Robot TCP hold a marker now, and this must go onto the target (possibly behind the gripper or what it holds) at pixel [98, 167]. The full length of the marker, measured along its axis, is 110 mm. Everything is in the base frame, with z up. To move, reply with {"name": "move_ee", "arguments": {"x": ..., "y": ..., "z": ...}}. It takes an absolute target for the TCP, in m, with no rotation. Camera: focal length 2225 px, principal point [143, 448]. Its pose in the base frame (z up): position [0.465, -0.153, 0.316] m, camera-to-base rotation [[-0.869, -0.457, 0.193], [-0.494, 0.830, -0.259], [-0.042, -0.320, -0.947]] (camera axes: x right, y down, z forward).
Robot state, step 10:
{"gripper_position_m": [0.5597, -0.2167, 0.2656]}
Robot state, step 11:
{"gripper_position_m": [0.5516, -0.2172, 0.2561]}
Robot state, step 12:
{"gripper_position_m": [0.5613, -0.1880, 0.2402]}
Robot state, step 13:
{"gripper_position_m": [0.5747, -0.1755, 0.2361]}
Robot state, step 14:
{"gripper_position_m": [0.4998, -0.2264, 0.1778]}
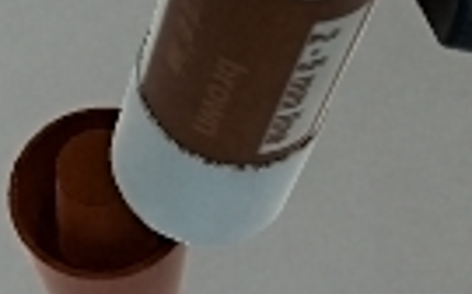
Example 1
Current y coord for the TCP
-0.2264 m

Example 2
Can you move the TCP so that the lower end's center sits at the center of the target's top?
{"name": "move_ee", "arguments": {"x": 0.5091, "y": -0.2226, "z": 0.1755}}

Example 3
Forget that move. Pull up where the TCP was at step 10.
[0.5597, -0.2167, 0.2656]
